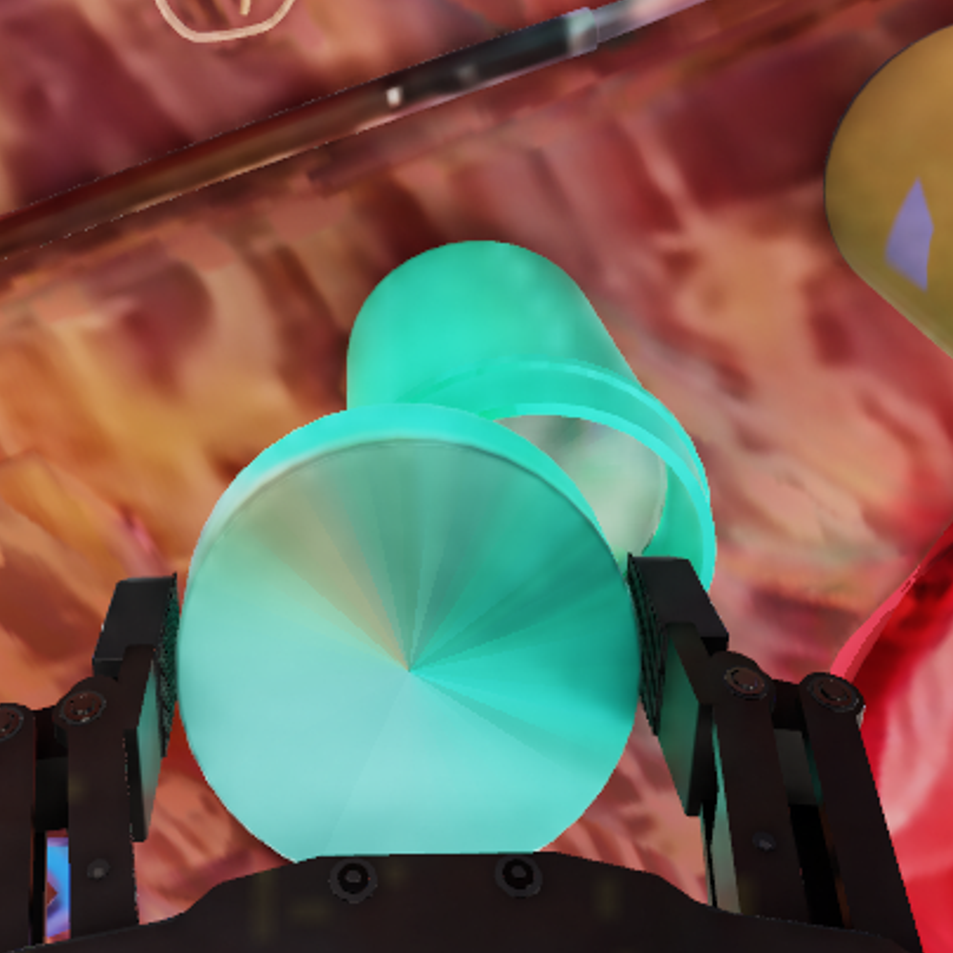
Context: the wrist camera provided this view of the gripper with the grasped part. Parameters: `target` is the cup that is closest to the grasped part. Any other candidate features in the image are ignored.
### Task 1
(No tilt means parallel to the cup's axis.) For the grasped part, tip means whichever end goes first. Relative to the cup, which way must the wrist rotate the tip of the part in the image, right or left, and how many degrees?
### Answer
Right, 2 degrees
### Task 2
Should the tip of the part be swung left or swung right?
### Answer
It should be swung right.
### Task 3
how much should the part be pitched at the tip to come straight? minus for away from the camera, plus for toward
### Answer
+14°
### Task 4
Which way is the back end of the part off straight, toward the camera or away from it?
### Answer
Toward the camera, by 14°.
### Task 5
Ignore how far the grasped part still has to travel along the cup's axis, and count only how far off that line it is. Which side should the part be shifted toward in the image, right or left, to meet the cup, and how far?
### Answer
Right, 21.0 mm
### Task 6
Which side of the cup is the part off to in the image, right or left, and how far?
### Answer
Left, 21.0 mm
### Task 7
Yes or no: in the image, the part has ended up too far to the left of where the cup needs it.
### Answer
Yes
